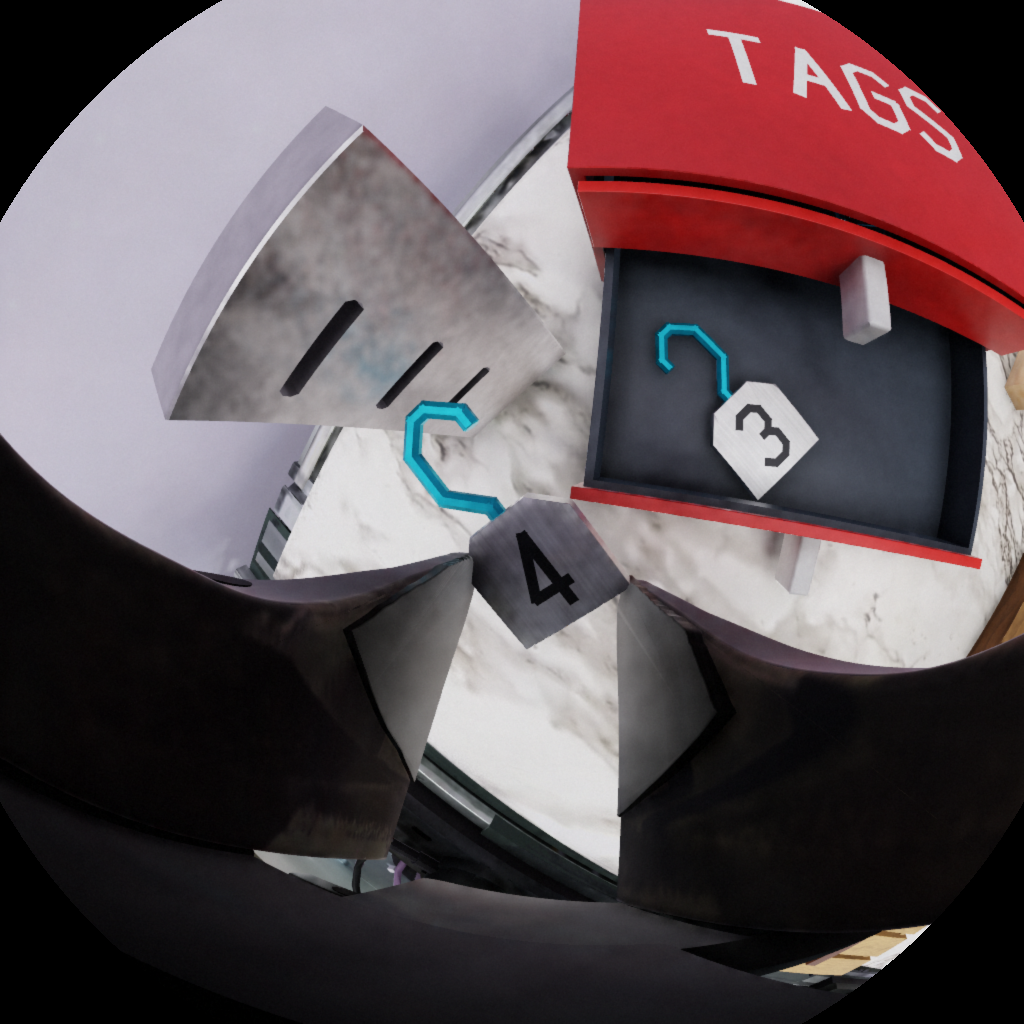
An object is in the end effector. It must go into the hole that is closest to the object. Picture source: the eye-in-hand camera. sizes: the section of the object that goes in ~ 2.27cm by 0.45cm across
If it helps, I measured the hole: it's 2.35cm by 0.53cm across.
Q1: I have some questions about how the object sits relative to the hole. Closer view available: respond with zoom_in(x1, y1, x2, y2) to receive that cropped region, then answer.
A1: zoom_in(300, 260, 680, 640)
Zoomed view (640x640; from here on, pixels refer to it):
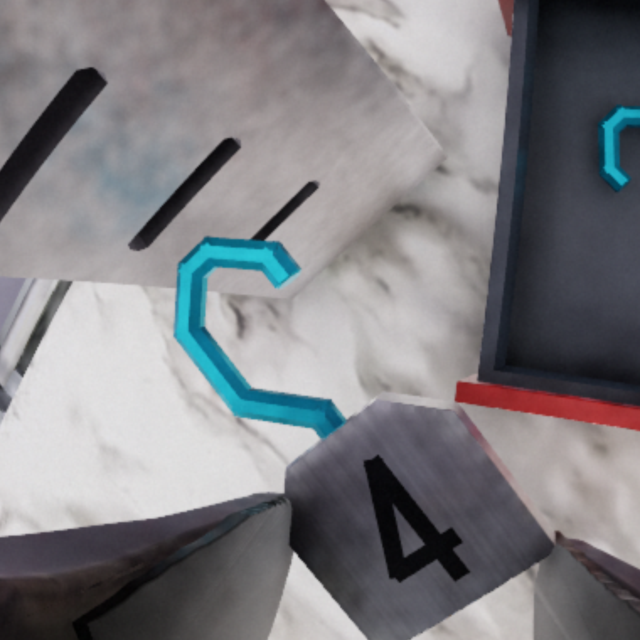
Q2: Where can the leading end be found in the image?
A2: [193, 249]
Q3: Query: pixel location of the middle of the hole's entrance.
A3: [183, 195]
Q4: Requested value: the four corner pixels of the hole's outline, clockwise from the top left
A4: [228, 134], [245, 142], [144, 251], [124, 248]
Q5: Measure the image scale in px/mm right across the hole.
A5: 6.8
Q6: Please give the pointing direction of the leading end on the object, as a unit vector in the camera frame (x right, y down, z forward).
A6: [-0.62, -0.79, -0.05]
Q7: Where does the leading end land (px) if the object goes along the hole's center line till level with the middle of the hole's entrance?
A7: [176, 227]
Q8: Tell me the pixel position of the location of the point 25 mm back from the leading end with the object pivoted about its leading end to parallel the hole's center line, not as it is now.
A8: [289, 373]
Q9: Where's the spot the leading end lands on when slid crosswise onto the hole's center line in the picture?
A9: [201, 218]
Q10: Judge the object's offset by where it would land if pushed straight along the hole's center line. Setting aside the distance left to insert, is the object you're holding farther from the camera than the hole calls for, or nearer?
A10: Farther
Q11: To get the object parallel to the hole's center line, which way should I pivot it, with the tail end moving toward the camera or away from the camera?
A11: Toward
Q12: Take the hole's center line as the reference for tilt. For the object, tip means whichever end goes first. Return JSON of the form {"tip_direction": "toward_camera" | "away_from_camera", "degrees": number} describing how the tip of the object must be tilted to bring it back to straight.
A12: {"tip_direction": "away_from_camera", "degrees": 8.1}
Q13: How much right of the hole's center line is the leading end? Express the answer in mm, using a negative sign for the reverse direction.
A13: -4
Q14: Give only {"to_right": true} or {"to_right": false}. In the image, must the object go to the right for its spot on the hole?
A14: {"to_right": true}
